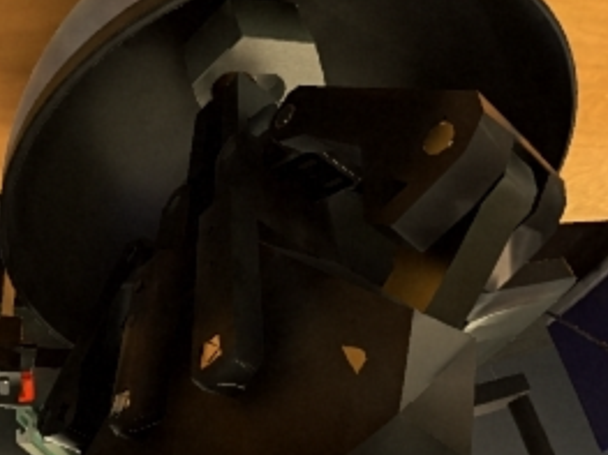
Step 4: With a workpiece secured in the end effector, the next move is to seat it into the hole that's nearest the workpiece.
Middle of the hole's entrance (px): [262, 91]
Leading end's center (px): [233, 88]
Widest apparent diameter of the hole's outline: 48 px
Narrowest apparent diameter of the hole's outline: 35 px
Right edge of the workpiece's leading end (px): [256, 81]
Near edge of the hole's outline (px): [257, 74]
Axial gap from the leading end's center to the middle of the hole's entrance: 0.0019 m
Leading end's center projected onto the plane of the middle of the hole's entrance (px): [232, 84]
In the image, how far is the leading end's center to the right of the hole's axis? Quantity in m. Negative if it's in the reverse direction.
-0.0087
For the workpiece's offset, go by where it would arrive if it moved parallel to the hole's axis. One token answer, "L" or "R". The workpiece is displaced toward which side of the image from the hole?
L
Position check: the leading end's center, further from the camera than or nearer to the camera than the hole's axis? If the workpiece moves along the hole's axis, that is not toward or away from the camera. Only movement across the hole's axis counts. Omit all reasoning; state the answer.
Nearer
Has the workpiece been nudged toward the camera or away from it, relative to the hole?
Toward it
